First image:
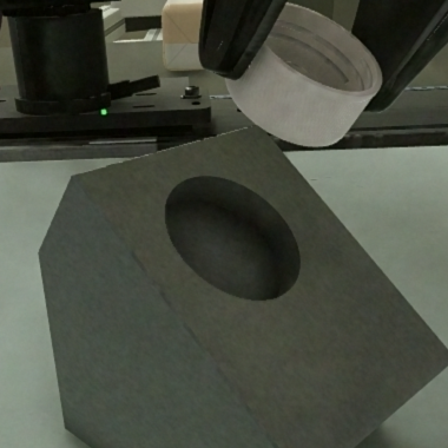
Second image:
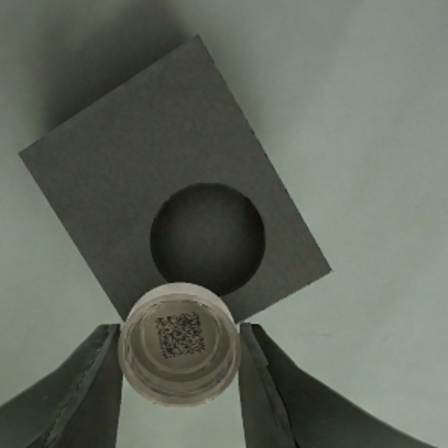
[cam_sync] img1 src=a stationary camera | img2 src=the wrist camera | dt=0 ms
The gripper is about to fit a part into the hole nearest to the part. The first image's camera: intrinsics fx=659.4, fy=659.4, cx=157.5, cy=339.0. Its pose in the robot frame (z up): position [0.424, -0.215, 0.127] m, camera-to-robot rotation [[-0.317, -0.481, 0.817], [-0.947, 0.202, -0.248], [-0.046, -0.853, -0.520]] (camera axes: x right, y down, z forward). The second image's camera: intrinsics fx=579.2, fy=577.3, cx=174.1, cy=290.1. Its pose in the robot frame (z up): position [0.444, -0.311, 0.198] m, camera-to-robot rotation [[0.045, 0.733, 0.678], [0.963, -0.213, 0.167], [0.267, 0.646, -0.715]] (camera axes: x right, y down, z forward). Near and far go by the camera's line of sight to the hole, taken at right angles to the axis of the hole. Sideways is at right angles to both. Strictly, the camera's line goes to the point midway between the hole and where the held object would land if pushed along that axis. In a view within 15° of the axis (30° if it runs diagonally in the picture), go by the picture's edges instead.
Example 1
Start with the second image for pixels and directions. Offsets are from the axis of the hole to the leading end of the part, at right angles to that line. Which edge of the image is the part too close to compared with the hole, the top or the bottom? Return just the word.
bottom
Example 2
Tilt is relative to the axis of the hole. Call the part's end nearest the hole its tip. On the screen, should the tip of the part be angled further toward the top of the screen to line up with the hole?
No
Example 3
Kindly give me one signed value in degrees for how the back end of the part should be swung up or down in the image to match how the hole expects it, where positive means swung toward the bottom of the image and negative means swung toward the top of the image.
-4°
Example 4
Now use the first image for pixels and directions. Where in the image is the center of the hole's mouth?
(234, 235)
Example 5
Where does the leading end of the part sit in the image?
(283, 103)
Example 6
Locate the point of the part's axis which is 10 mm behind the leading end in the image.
(307, 63)
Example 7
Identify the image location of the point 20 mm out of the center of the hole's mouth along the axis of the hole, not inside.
(284, 172)
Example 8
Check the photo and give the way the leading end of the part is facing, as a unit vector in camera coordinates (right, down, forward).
[-0.34, 0.55, 0.76]
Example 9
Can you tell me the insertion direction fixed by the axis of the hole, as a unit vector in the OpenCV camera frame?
[-0.40, 0.49, 0.78]
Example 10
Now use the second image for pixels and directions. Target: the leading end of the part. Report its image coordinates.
(180, 333)
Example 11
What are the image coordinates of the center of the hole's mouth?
(207, 241)
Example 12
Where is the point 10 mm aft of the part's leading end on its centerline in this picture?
(179, 347)
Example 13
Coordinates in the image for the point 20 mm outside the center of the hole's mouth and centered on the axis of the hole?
(205, 249)
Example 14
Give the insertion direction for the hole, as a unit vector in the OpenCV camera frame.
[0.08, -0.19, 0.98]
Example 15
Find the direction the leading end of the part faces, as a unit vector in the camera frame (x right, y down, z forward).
[0.03, -0.26, 0.96]
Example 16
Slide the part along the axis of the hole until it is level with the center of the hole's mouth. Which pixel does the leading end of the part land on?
(184, 316)
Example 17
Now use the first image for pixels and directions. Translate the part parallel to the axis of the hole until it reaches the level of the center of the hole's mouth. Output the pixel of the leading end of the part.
(240, 164)
